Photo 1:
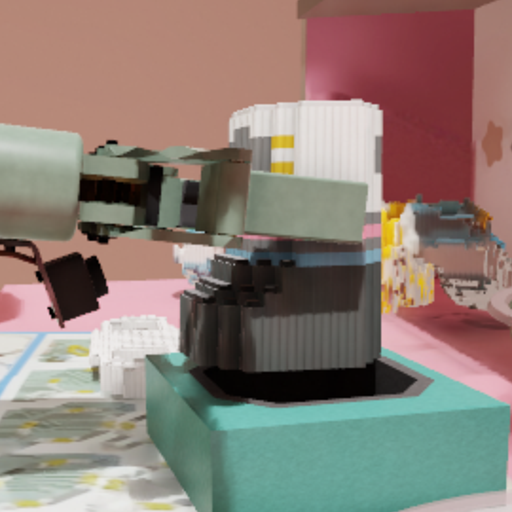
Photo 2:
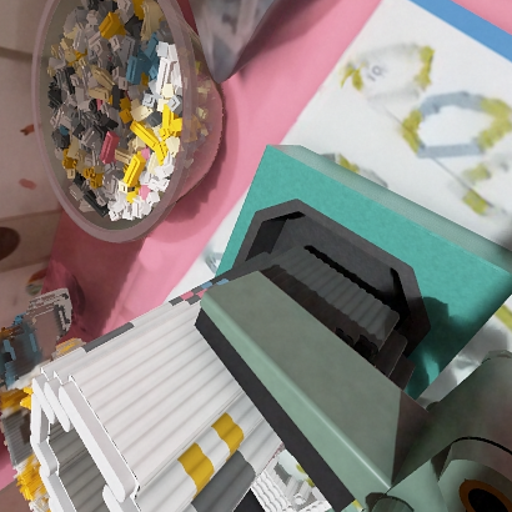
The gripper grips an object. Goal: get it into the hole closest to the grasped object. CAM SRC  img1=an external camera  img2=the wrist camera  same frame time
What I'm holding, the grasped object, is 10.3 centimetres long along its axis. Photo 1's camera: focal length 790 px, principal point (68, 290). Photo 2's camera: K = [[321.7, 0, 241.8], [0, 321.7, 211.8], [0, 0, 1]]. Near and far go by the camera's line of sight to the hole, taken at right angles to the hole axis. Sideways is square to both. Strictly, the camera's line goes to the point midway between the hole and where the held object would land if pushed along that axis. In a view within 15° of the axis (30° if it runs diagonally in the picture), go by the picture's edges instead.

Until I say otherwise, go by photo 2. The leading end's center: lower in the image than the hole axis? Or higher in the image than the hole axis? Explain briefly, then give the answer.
Leading end at (314, 328), hole at (312, 294)
Gap along the axis ≈ 7.4 mm
Pushed straight in, it lands at (320, 321)
Its miss has a component of 24.5 px down in the image
Scale that way ≈ 2.22 px/mm
Offset = 24.5 / 2.22 = 11.0 mm
Final answer: Lower

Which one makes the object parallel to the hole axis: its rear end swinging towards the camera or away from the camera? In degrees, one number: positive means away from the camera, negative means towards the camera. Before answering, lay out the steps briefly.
If it were straight, the object would be seen about 36° from end-on
It's seen about 39° from end-on
Its rear end leans 39 - 36 = 3° away from the camera, so its leading end points towards the camera
Final answer: -3

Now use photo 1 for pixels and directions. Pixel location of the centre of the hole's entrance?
(305, 375)

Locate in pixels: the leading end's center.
(276, 354)

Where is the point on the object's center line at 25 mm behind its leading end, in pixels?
(276, 296)

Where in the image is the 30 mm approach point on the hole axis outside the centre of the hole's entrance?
(306, 305)

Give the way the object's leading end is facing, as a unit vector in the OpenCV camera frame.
[0.02, 0.99, 0.11]

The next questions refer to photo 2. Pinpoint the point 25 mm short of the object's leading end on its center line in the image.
(286, 356)

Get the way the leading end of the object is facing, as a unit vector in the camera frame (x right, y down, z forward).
[0.62, -0.18, 0.77]

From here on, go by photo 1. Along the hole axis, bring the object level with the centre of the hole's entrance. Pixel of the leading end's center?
(276, 371)
